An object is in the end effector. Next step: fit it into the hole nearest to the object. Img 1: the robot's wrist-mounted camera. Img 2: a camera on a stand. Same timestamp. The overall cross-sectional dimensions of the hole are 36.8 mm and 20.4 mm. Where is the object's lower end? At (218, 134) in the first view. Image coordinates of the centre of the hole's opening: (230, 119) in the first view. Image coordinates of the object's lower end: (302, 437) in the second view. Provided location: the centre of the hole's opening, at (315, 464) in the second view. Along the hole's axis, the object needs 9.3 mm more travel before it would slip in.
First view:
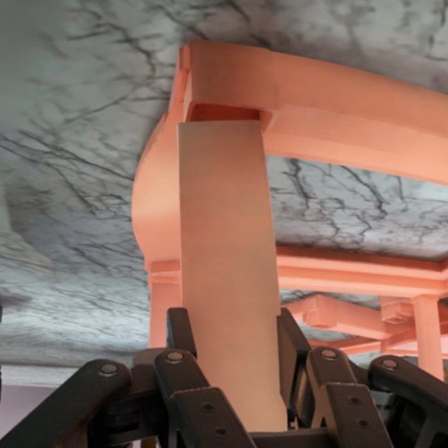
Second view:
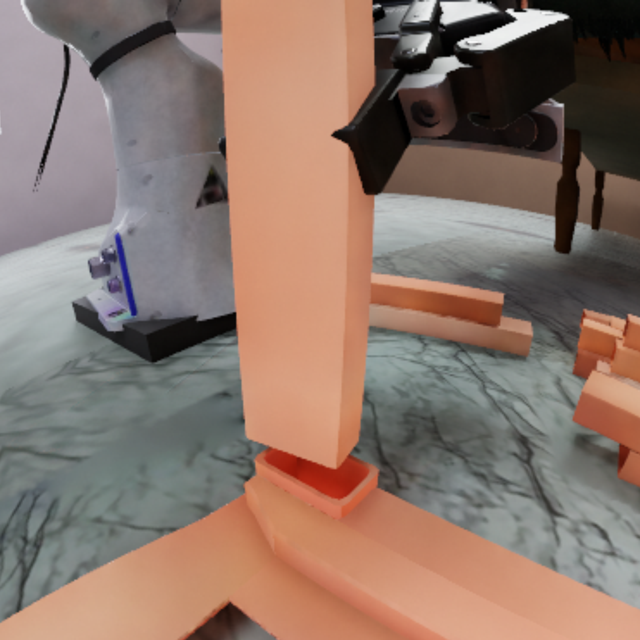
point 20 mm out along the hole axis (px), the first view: (232, 155)
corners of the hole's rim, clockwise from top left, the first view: (193, 101), (275, 111), (263, 136), (187, 128)
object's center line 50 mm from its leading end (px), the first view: (226, 235)
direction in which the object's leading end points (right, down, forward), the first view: [-0.01, -0.97, 0.23]
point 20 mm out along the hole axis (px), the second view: (314, 418)
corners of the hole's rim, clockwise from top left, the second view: (258, 458), (295, 432), (374, 470), (340, 503)
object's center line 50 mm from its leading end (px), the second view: (302, 298)
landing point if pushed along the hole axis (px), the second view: (303, 458)
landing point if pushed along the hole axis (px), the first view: (218, 118)
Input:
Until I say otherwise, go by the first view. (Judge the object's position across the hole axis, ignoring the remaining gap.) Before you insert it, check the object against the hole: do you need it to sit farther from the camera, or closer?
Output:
Farther
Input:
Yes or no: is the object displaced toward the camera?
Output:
Yes
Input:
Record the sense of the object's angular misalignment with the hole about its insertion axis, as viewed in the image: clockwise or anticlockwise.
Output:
anticlockwise
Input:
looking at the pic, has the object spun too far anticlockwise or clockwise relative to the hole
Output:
anticlockwise
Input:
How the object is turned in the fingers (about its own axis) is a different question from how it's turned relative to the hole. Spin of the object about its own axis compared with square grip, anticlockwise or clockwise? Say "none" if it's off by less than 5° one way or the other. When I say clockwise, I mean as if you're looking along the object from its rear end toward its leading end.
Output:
anticlockwise
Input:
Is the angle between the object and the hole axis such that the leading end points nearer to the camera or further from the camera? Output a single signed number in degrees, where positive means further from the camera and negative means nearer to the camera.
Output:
1
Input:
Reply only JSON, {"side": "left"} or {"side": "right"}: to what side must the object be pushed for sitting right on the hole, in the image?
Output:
{"side": "right"}
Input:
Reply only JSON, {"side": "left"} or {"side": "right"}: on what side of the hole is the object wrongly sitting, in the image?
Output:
{"side": "left"}
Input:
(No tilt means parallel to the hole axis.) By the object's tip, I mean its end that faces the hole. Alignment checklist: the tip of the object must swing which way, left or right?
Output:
right
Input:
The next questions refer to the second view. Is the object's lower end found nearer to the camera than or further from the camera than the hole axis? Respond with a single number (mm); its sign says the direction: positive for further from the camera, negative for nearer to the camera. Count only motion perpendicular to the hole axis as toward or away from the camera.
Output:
4
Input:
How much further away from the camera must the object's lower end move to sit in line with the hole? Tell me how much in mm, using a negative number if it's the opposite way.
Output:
-4
